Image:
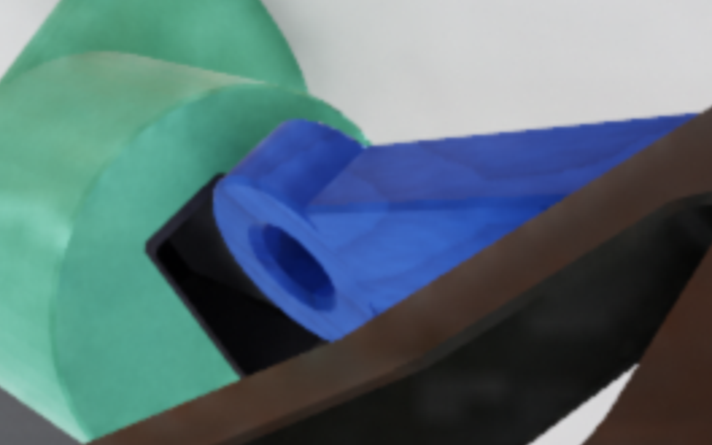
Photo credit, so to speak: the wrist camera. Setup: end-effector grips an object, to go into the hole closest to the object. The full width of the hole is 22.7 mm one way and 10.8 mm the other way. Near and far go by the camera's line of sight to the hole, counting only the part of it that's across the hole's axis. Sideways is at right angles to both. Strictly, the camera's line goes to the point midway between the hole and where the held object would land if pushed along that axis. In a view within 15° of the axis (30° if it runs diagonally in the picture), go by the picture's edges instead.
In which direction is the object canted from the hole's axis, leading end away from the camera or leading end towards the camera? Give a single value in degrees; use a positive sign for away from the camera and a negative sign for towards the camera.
7
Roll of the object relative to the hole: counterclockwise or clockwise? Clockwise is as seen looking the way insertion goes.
Clockwise
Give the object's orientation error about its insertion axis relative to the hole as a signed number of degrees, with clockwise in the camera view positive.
3°
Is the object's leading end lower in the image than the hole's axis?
No
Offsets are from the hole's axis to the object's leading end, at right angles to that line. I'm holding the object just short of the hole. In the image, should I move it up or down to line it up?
down
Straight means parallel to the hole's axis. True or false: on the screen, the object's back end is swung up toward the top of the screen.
True
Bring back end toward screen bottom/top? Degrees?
Toward screen bottom, 10°
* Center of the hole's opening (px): (244, 293)
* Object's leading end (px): (269, 234)
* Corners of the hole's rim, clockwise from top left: (152, 252), (224, 182), (328, 331), (262, 399)
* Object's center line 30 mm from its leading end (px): (438, 232)
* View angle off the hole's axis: 34°
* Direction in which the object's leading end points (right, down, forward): [-0.48, 0.06, 0.87]
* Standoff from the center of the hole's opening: 4.0 mm
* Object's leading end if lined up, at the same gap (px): (263, 301)
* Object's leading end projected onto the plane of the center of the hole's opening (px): (250, 227)
